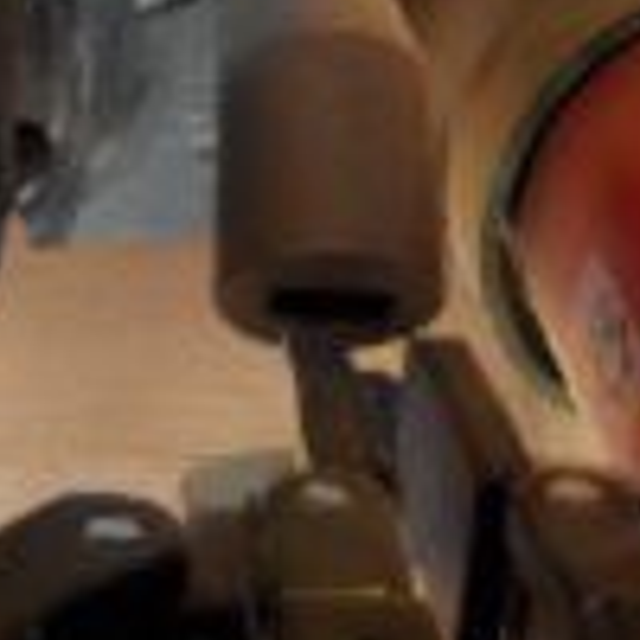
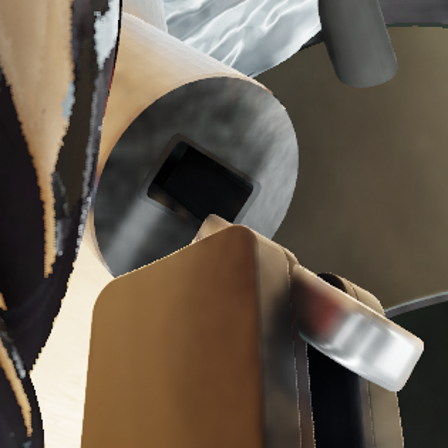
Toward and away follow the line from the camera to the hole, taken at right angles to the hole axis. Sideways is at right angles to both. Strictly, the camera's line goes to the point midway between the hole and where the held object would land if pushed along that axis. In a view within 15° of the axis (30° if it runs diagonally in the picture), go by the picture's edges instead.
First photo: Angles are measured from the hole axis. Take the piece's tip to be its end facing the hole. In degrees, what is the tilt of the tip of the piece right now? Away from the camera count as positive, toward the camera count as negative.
-5.0°
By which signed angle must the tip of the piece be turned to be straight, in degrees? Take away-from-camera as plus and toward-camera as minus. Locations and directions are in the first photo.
+5.0°
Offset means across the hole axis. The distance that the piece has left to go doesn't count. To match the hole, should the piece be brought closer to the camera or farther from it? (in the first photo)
Farther
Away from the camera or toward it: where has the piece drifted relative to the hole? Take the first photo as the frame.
Toward it
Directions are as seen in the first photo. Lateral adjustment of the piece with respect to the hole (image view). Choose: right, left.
Left
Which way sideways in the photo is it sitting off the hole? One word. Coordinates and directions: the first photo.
right
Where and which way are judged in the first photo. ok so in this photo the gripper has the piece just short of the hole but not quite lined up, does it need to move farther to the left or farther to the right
farther to the left
